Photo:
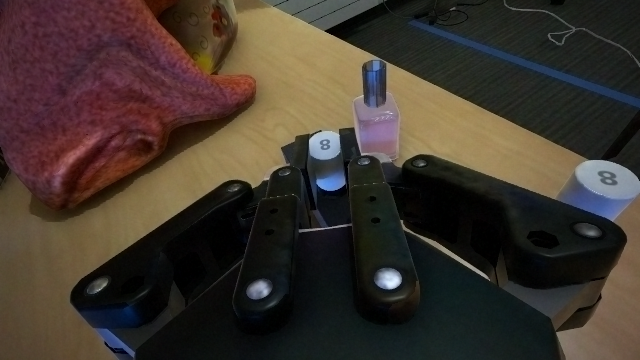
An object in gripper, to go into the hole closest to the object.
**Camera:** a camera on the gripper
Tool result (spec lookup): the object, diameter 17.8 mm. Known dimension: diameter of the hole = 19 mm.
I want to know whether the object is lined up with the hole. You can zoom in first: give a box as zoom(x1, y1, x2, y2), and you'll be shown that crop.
zoom(280, 110, 400, 230)
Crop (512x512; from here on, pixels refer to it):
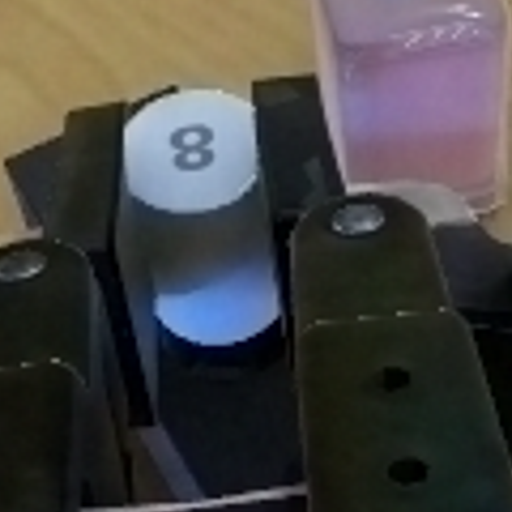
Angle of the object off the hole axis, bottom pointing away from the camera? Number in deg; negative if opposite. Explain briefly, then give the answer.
Bottom at [219, 283]
20 mm back along its center line: [200, 189]
If it were straight, that would be at [196, 169]
The difference has a component of 19.0 px nearer to the camera
At about 6.16 px/mm, that's 19.0 / 6.16 = 3.1 mm
Its rear end leans asin(3.1 / 20) = 9° that way, so its bottom points further from the camera
So: 9
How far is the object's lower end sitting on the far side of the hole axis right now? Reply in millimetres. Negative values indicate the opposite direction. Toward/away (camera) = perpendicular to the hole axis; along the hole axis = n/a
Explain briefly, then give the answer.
Bottom at [219, 283], hole at [230, 321]
Gap along the axis ≈ 11.8 mm
Pushed straight in, it lands at [231, 341]
Its miss has a component of 20.0 px nearer to the camera
Scale that way ≈ 5.83 px/mm
Offset = 20.0 / 5.83 = 3.4 mm
So: -3.4
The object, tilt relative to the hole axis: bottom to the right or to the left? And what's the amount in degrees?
0 degrees
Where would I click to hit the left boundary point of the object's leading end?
[150, 297]
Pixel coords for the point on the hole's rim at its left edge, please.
[160, 335]
